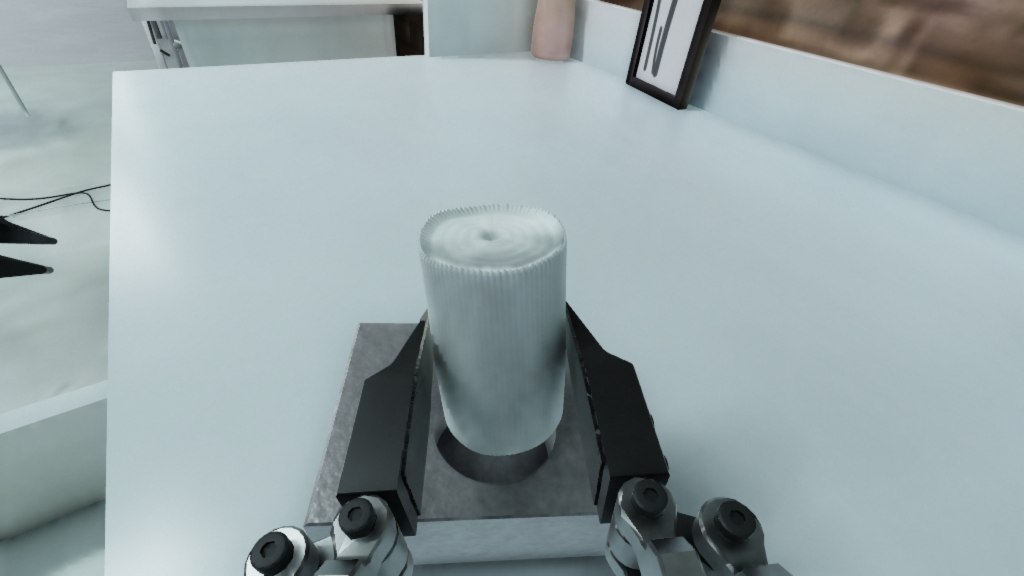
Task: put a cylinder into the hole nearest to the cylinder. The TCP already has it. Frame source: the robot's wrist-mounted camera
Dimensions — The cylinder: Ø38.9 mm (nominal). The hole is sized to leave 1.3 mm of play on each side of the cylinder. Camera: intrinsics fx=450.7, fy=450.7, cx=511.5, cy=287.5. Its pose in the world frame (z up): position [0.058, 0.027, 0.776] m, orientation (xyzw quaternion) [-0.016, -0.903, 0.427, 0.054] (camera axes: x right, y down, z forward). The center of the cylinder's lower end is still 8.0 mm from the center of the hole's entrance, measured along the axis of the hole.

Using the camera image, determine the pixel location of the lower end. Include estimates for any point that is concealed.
(503, 407)
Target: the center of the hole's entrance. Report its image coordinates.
(495, 423)
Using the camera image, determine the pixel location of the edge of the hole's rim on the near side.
(488, 483)
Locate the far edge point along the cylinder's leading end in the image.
(508, 366)
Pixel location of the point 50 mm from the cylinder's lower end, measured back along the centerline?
(494, 275)
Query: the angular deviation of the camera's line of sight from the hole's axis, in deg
34 degrees
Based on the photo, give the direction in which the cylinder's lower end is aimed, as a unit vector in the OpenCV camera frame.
[0.04, 0.83, 0.55]
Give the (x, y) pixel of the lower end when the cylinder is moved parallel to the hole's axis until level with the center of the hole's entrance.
(501, 422)
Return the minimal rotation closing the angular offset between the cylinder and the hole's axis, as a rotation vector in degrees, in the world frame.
[-6, -6, 0]
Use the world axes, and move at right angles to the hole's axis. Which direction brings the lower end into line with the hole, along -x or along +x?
+x
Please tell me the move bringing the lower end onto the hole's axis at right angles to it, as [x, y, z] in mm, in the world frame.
[2.2, 0.2, 0.0]
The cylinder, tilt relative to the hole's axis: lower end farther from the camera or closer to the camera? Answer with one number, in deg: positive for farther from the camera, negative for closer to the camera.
-5
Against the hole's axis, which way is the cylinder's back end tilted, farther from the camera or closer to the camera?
Farther
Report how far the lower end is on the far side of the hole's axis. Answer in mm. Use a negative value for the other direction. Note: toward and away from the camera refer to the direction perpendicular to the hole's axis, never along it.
0.5
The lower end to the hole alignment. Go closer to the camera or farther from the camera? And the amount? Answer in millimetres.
Closer, 0.5 mm
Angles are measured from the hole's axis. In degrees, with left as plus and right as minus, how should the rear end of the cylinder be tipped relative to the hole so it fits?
-7°
